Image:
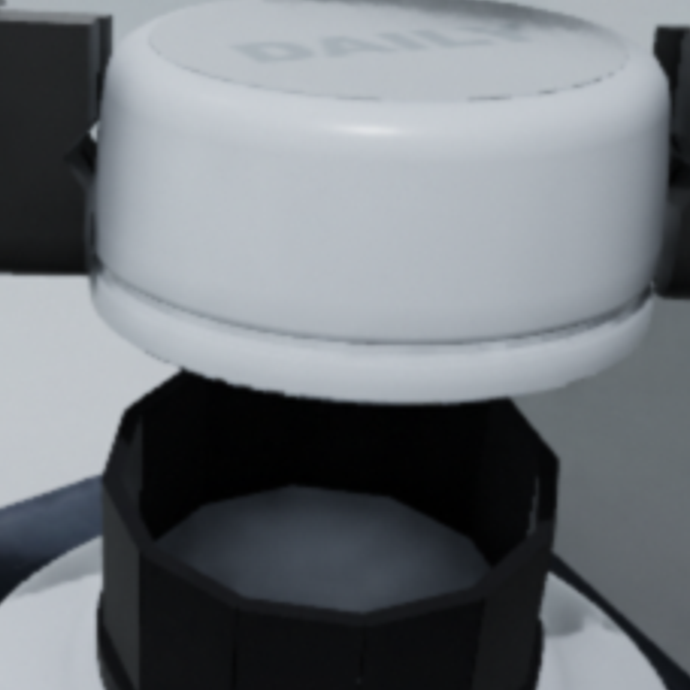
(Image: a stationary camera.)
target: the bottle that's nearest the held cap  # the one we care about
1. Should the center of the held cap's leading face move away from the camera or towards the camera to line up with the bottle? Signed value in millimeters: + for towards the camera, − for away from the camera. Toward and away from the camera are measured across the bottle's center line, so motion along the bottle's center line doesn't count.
5
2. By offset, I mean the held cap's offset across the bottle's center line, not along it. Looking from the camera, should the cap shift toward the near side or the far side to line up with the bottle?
Near side
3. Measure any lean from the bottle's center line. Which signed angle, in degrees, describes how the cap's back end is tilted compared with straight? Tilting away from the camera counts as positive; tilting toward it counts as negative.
+13.9°
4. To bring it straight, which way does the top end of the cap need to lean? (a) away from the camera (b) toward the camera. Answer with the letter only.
b
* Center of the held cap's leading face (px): (363, 300)
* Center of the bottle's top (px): (330, 469)
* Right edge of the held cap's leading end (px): (648, 316)
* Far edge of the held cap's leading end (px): (371, 216)
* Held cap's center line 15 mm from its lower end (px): (380, 96)
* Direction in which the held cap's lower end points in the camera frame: [0.00, 0.89, 0.46]
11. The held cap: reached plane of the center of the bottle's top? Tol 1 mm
No
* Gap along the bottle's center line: 12 mm
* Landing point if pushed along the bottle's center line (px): (350, 433)
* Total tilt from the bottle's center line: 13.9 degrees
